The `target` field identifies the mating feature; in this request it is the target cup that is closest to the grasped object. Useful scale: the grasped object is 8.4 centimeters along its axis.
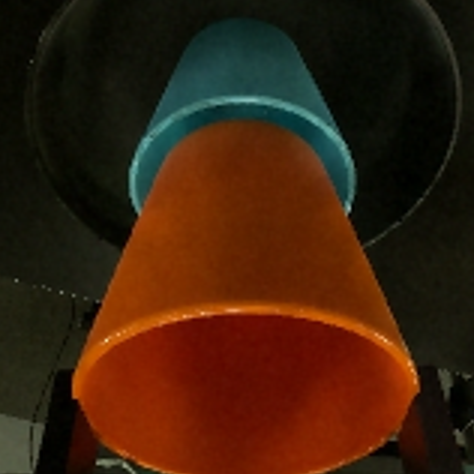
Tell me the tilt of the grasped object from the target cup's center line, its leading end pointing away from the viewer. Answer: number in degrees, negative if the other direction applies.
+4
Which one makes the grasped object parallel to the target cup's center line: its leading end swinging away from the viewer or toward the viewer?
toward
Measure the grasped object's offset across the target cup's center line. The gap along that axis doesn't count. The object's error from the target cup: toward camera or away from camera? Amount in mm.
Toward camera, 7.6 mm.
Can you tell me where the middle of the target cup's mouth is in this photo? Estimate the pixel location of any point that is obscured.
x=242, y=193
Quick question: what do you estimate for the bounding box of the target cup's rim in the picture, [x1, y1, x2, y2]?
[135, 104, 349, 263]
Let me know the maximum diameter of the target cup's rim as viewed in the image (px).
213 px
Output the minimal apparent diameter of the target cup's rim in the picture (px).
159 px
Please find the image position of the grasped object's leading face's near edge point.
x=241, y=115
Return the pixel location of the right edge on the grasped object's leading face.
x=325, y=187
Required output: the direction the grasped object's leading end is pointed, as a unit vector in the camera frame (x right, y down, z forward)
[-0.04, -0.64, 0.77]
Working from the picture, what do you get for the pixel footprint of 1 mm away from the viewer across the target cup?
2.2
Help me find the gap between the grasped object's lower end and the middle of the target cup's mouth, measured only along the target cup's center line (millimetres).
6.1 mm
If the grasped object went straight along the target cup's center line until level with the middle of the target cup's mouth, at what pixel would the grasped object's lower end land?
x=242, y=176
